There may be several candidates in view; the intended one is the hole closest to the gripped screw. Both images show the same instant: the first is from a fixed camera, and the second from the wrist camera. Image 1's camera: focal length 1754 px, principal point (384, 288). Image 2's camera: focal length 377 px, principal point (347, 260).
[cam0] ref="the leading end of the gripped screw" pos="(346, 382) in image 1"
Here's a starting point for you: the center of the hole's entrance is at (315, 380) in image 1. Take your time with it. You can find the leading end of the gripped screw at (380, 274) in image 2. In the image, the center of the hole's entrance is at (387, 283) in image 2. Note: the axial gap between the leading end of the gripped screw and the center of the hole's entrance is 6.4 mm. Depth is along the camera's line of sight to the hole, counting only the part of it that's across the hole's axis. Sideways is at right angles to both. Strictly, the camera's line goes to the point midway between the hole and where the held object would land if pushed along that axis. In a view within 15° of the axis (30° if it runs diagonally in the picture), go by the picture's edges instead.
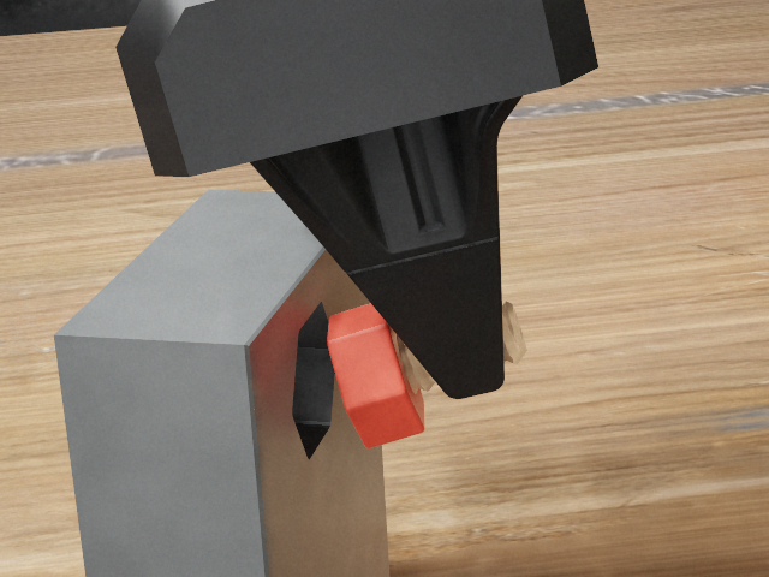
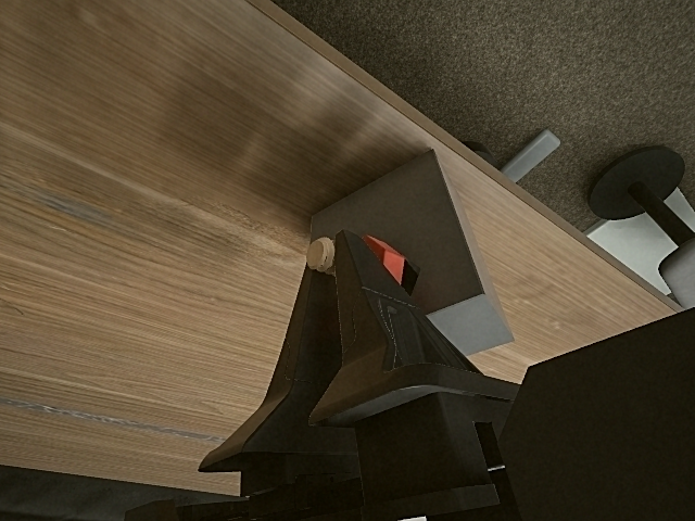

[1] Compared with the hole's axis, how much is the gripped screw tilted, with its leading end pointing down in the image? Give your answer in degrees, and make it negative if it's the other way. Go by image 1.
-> 20
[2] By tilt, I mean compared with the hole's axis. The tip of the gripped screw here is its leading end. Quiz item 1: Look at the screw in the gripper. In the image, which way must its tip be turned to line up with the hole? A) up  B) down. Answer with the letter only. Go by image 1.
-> A
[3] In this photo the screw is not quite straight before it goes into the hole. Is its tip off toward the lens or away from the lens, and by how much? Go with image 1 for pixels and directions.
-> Toward the lens, 6°
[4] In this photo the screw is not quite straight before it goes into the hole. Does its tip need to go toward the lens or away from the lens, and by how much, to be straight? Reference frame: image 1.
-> Away from the lens, 6°
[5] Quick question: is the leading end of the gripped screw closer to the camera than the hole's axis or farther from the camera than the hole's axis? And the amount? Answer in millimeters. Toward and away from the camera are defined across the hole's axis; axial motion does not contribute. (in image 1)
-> 0.0 mm
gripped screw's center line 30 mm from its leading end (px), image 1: (494, 337)
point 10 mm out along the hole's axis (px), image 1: (364, 383)
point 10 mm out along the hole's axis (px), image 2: (375, 269)
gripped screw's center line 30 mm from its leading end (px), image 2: (326, 255)
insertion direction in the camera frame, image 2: [0.55, 0.58, 0.60]
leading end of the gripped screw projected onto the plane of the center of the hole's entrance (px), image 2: (387, 282)
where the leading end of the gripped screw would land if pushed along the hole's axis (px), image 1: (315, 380)
